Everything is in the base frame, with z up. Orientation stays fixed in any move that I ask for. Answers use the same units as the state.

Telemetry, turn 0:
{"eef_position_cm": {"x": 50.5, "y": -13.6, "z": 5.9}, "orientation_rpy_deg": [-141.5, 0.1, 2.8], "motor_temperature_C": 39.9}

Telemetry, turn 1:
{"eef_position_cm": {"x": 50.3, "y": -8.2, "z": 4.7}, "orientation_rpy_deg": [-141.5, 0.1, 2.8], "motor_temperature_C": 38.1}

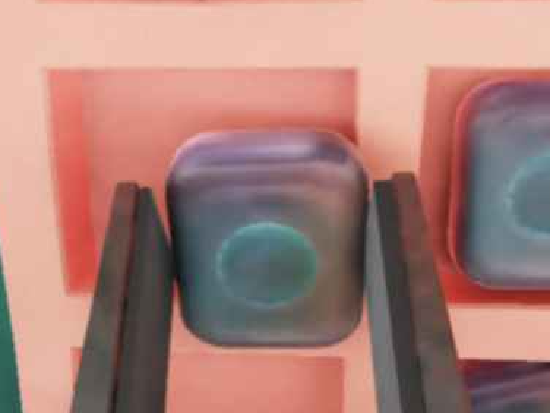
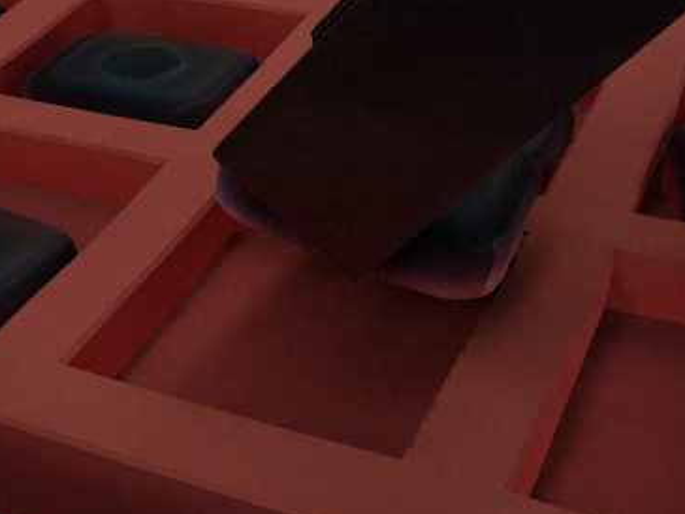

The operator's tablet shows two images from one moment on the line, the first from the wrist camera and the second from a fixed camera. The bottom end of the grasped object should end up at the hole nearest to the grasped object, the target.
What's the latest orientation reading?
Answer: [-141.5, 0.1, 2.8]

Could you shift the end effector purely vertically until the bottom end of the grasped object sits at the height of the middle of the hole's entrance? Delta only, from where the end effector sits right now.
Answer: {"x": 0.0, "y": 0.0, "z": -1.0}

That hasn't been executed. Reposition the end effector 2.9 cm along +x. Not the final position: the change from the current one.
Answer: {"x": 2.9, "y": 0.0, "z": 0.0}
